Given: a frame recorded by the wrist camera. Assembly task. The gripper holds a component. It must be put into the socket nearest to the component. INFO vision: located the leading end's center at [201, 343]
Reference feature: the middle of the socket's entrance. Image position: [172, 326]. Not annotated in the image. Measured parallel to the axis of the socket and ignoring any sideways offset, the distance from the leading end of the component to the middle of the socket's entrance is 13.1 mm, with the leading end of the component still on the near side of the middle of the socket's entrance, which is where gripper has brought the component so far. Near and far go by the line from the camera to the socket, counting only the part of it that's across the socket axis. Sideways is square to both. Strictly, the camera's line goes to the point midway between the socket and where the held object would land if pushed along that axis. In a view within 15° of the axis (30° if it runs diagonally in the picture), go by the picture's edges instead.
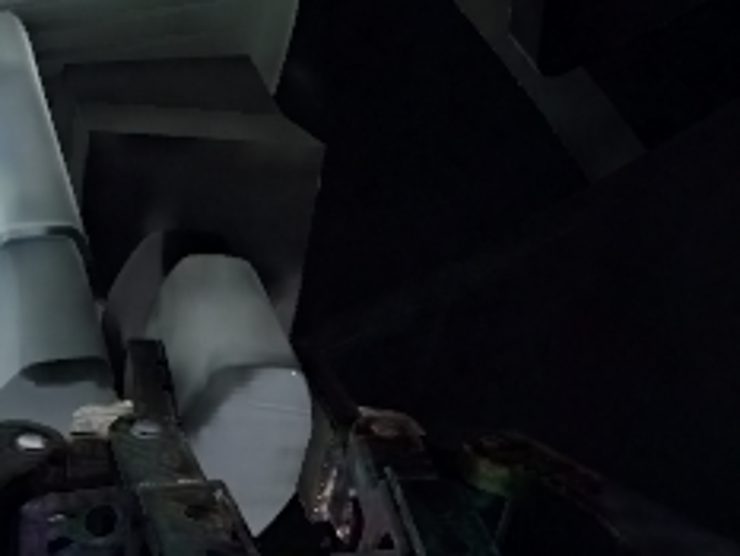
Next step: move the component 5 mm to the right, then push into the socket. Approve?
Not yet. That move goes the wrong way. Swing the component's rear end 4 deg to the right, pivoting on its leading end. Move the component 5 mm to the left. Then guide it straight in.

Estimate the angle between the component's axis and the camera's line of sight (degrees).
32 deg

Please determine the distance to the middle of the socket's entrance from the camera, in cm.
20.2 cm

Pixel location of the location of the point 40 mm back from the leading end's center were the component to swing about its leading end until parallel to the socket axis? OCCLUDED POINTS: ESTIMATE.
[244, 441]

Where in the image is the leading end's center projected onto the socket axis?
[183, 351]

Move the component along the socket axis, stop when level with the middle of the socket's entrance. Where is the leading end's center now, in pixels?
[189, 318]

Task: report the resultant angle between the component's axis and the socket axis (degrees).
4 deg
